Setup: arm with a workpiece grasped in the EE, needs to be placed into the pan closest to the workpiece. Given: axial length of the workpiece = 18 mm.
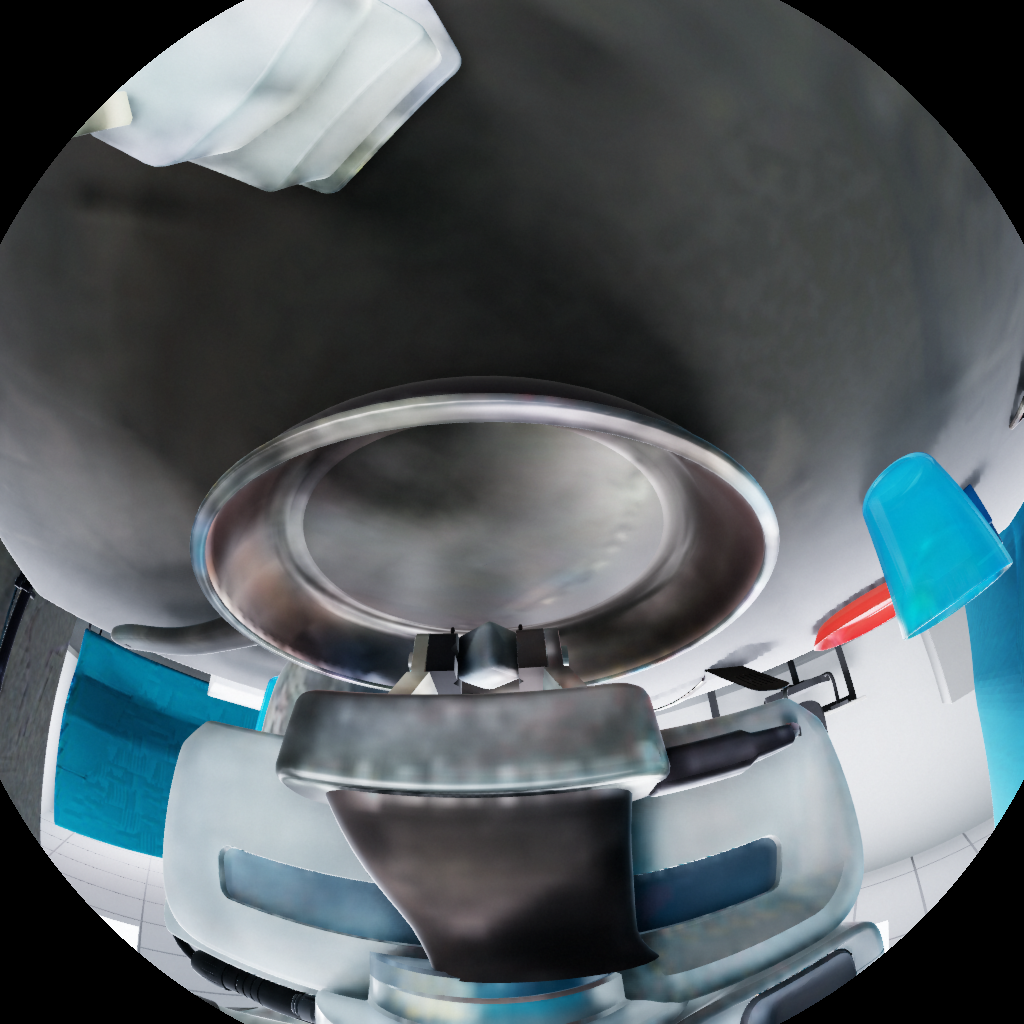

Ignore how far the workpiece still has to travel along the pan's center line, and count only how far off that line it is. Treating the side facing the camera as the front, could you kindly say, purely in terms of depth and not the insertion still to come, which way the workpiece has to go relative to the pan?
Toward the back
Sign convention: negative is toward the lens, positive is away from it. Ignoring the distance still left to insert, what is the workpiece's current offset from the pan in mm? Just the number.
-19.1
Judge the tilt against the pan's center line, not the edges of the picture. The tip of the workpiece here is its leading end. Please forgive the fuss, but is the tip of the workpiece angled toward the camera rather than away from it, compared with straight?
No
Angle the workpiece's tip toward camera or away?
toward
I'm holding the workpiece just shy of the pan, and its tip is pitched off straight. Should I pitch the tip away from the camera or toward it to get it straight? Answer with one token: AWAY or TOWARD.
TOWARD
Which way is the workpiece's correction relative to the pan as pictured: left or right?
Left
